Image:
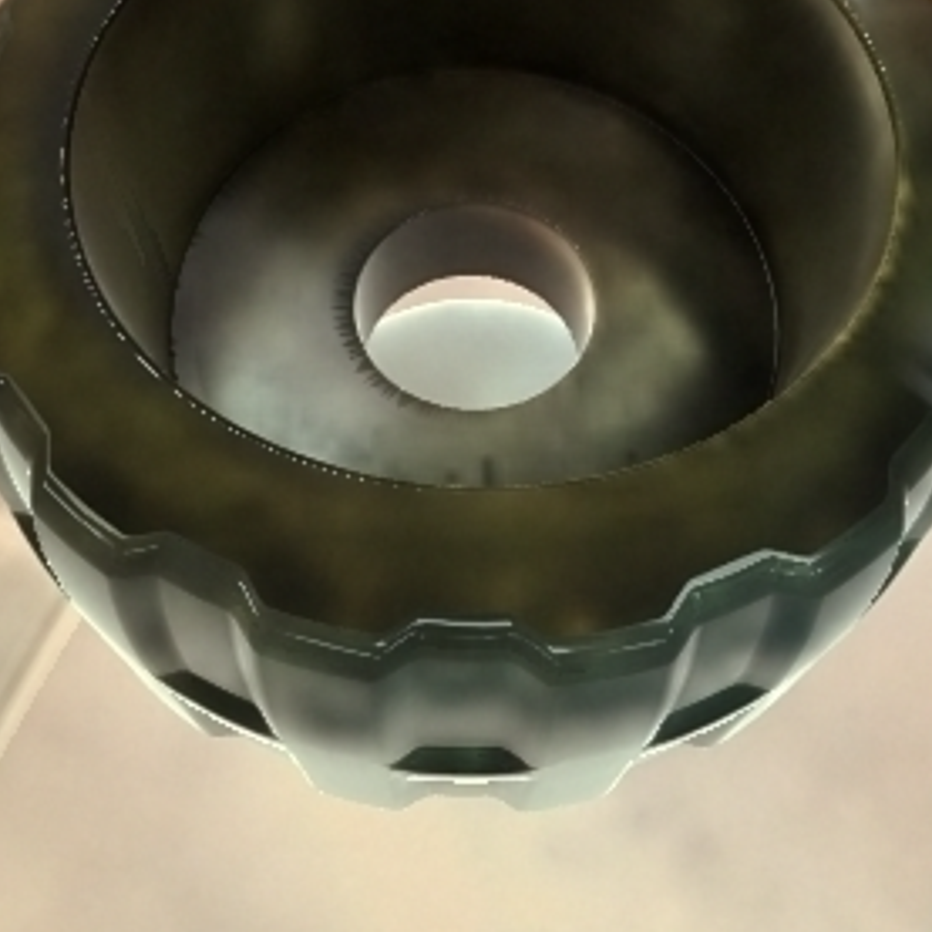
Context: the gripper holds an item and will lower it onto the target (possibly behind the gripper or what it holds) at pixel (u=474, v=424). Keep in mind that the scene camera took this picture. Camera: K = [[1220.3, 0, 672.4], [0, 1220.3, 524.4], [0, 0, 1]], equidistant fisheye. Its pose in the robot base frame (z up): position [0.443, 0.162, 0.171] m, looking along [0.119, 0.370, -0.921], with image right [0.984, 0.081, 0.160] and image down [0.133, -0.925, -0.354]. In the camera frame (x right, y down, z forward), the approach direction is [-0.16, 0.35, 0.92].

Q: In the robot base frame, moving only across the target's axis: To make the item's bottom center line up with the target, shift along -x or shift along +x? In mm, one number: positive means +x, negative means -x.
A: 0.6

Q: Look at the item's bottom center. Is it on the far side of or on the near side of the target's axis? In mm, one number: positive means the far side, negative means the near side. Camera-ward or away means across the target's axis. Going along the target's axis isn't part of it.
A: 1.8

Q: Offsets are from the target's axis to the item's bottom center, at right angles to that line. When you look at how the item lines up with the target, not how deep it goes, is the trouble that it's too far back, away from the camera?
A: Yes

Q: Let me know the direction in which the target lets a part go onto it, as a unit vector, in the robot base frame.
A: [0.00, 0.00, -1.00]

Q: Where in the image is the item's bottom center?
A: (471, 374)

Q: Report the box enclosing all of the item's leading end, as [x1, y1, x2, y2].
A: [44, 53, 892, 813]

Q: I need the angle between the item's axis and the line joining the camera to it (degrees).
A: 28

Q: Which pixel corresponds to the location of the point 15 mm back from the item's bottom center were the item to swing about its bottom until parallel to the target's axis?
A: (474, 255)

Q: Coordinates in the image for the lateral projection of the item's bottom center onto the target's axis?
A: (475, 397)

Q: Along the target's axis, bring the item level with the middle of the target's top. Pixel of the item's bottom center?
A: (470, 402)
